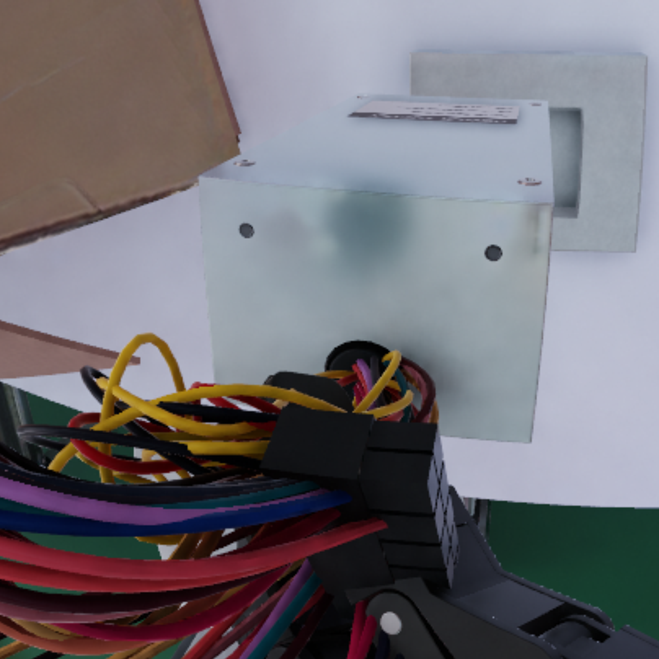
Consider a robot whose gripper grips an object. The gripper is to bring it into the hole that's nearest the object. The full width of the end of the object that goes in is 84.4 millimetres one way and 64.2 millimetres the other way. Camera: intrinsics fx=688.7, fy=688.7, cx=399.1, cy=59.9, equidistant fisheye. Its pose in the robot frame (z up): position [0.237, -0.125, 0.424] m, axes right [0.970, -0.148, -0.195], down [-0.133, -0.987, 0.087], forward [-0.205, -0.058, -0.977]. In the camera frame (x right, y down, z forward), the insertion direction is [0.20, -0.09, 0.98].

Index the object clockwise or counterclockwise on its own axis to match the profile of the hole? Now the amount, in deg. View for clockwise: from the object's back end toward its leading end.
Counterclockwise, 1°
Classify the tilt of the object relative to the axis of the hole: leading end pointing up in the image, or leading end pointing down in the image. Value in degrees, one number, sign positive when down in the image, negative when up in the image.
0
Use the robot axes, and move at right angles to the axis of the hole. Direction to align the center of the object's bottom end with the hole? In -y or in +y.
-y
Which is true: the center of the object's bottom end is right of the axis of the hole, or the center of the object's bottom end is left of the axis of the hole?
Left
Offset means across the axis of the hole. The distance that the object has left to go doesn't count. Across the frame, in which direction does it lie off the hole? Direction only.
left
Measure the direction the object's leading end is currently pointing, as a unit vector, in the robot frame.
[0.01, 0.00, -1.00]
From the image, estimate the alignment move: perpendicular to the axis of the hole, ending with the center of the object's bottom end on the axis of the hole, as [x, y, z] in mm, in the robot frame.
[18.4, -24.2, 0.0]
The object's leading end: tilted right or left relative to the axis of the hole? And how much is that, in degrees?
0°
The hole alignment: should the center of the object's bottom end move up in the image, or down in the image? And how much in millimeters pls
Down, 21.1 mm
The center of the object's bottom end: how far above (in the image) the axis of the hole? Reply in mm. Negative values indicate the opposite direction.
21.1
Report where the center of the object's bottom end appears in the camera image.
(450, 168)
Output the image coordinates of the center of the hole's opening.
(508, 162)
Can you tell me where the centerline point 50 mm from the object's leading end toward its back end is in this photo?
(432, 200)
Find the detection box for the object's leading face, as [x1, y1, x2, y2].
[358, 93, 547, 241]
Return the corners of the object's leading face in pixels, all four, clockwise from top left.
(358, 93), (547, 100), (540, 241), (358, 229)
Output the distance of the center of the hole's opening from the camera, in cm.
40.8 cm
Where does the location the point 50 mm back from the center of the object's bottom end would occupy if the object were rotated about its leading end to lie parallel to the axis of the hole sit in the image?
(433, 200)
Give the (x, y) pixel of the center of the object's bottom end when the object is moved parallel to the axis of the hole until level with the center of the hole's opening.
(471, 126)
